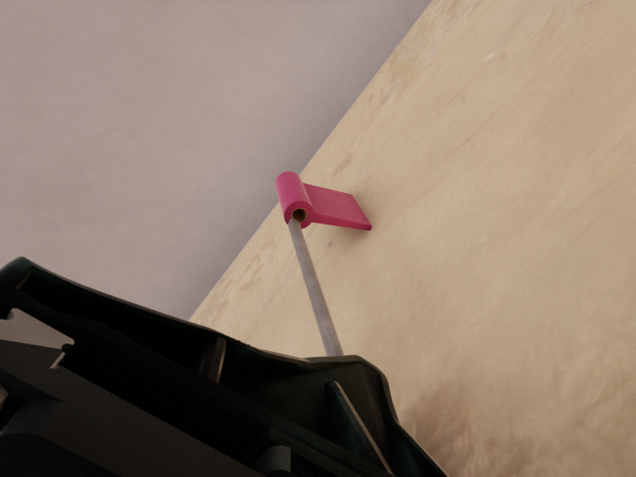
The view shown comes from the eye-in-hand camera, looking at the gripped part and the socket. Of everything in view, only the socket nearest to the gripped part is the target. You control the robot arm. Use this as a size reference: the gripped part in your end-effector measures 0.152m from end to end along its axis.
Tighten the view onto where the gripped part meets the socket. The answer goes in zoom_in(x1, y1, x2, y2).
zoom_in(250, 160, 350, 260)
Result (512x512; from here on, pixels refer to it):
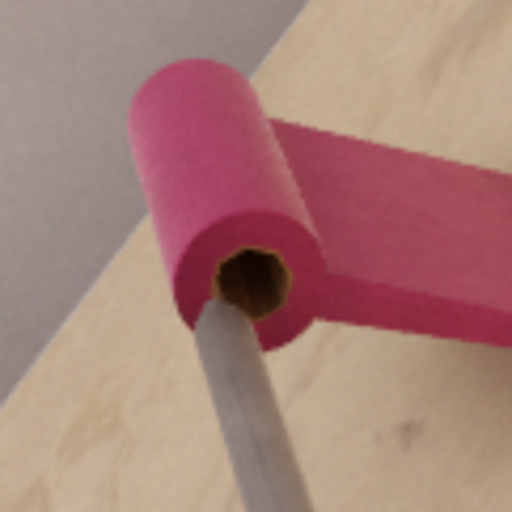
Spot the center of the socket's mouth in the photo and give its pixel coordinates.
x=251, y=284
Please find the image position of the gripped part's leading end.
x=214, y=303
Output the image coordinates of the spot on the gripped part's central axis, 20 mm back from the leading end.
x=243, y=396
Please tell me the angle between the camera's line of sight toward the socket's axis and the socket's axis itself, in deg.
25
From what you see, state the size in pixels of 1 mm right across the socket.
9.1
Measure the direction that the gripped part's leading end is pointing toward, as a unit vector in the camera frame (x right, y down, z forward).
[-0.19, -0.51, 0.84]
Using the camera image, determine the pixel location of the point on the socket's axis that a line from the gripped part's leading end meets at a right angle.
x=255, y=295
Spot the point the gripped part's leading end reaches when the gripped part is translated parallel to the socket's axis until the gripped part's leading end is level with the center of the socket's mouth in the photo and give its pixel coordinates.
x=210, y=292
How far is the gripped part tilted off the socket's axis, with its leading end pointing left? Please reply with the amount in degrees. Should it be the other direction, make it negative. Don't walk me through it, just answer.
0
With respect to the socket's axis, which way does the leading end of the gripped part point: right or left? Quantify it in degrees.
0°
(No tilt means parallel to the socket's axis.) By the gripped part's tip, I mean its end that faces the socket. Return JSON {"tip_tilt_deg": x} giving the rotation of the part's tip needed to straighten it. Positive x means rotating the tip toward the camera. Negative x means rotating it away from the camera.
{"tip_tilt_deg": -5}
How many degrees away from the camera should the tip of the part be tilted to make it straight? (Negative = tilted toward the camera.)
5°
